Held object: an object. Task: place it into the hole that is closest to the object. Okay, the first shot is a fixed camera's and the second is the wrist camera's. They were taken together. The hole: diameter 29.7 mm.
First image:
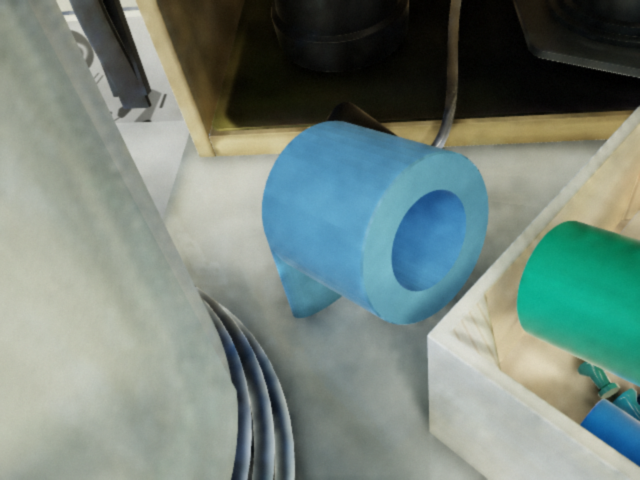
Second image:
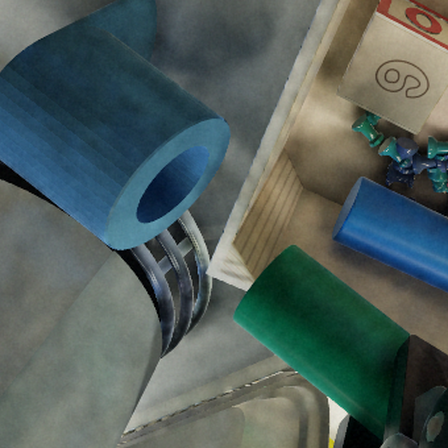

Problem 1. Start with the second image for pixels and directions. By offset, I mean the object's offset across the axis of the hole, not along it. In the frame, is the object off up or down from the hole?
down
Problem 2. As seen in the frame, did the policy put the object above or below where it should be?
Below
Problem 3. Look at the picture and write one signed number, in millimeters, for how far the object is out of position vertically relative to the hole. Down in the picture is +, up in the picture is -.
+6.1 mm
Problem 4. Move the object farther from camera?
Yes
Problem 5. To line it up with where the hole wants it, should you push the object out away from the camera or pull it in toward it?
Push out
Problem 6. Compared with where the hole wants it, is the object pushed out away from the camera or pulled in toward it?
Pulled in
